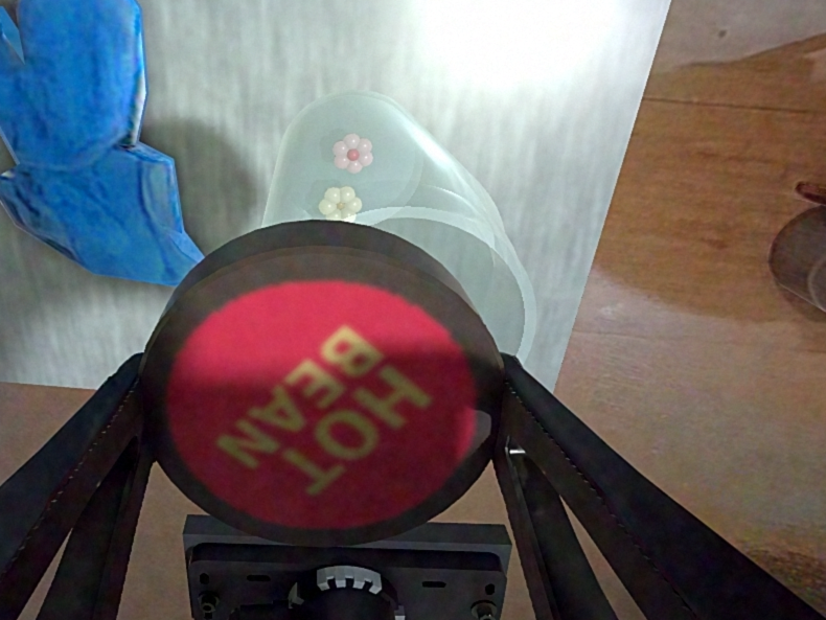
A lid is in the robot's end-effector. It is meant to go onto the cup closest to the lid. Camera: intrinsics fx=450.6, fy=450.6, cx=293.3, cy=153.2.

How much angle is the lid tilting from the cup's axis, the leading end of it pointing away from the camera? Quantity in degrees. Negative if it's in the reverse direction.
1
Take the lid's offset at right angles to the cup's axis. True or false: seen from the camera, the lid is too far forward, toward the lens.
False
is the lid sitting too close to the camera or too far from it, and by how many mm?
too far from the camera, 3.6 mm
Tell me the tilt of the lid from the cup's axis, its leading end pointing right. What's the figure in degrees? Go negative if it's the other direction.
-1
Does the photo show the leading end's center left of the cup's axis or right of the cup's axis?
Left
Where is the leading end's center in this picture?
[318, 371]
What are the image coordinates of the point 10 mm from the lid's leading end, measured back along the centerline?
[319, 409]
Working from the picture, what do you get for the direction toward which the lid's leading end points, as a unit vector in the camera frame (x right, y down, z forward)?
[0.03, -0.28, 0.96]
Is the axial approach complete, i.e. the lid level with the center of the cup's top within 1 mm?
No
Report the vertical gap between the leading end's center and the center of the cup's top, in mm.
6.0
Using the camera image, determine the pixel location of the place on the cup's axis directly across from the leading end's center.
[403, 348]
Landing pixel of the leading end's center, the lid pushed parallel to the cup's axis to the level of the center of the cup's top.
[318, 351]
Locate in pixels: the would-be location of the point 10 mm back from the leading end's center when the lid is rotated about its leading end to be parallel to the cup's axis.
[319, 410]
